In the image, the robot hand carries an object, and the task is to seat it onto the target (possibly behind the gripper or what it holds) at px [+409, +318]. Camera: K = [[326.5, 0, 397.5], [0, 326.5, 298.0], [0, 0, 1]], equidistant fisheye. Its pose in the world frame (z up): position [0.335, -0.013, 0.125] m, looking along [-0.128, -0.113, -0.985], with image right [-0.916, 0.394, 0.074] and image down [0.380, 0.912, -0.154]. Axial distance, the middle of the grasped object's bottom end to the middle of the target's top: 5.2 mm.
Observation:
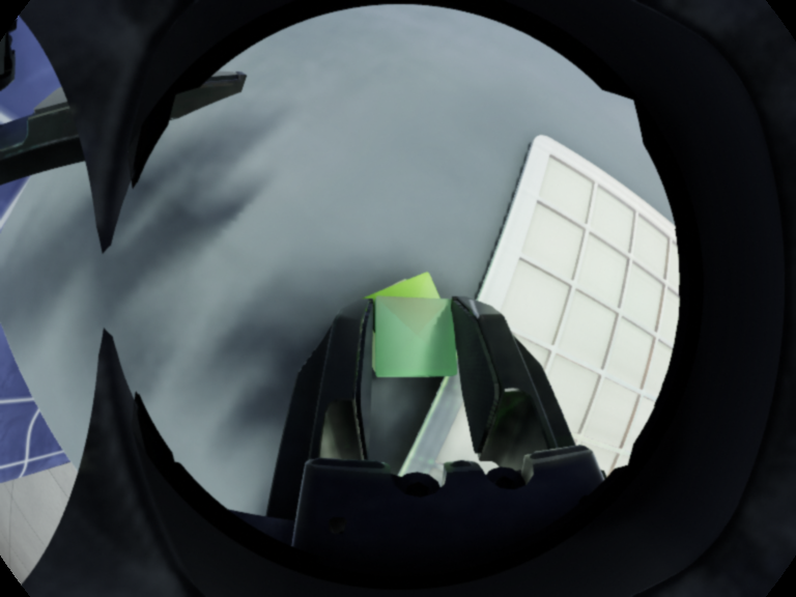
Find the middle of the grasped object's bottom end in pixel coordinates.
[414, 337]
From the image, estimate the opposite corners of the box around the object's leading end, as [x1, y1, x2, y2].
[374, 298, 454, 377]
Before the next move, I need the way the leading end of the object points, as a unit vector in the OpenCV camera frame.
[-0.20, 0.36, 0.91]
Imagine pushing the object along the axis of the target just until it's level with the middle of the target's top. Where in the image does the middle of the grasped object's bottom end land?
[412, 338]
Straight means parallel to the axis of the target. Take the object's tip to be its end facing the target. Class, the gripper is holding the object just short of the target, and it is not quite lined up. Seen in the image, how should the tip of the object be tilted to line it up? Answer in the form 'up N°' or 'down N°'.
up 12°
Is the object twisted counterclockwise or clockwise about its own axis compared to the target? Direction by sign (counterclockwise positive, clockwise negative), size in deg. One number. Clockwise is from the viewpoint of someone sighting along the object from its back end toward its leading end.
-23
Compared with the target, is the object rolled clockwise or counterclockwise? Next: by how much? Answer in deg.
Clockwise, 23°
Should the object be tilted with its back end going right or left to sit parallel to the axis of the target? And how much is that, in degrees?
Left, 7°
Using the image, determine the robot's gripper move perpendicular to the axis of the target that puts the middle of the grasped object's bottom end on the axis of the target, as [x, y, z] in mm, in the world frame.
[-1.7, -6.7, 0.0]
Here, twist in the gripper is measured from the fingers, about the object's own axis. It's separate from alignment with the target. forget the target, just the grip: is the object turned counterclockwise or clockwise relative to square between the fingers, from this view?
counterclockwise
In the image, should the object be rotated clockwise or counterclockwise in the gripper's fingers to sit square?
clockwise
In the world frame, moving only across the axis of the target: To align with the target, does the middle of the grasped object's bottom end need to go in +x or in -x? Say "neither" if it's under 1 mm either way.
-x
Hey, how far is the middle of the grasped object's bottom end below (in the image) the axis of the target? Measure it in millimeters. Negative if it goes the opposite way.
6.8
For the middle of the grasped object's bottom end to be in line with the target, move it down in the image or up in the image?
Up
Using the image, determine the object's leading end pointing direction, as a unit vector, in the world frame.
[0.20, 0.15, -0.97]
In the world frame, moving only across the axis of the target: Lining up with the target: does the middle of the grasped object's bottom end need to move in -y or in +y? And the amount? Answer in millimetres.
-y, 6.7 mm
